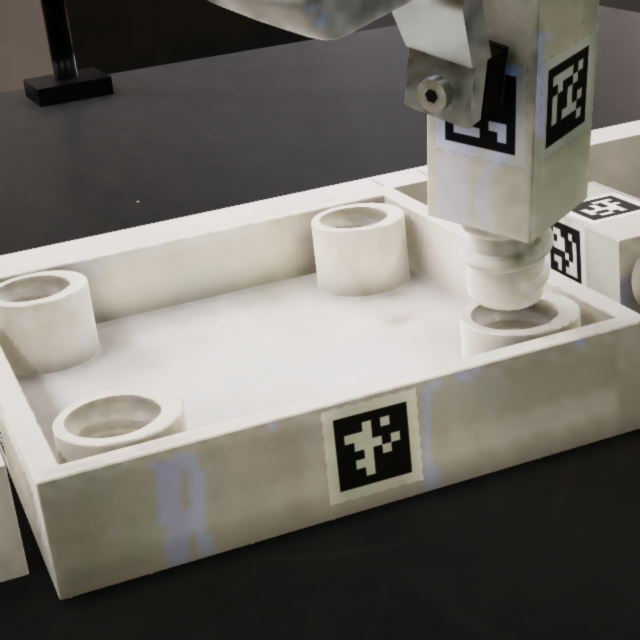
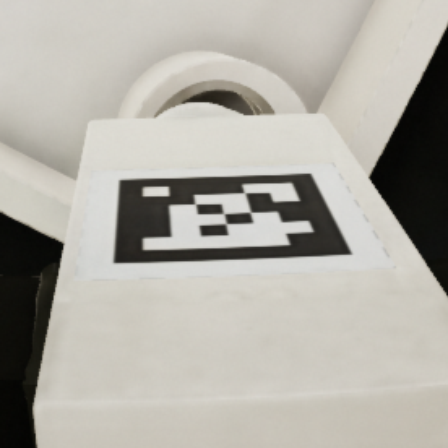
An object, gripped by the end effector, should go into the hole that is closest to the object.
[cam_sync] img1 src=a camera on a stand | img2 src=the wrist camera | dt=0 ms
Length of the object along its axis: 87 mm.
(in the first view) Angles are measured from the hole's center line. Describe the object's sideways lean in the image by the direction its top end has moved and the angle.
Right, 4°

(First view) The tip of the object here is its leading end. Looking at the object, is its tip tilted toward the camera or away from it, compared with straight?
away

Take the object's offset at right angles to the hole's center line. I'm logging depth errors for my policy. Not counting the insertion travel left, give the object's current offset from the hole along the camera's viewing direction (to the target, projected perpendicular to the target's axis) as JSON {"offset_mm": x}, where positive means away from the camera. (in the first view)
{"offset_mm": -3.9}

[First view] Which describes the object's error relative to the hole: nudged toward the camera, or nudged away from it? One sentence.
It's nudged toward the camera.

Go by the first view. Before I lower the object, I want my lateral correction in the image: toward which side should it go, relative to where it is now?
The right.

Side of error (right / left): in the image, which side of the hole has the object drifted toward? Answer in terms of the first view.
Left

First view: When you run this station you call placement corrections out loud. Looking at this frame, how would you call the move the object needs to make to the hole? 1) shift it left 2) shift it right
2
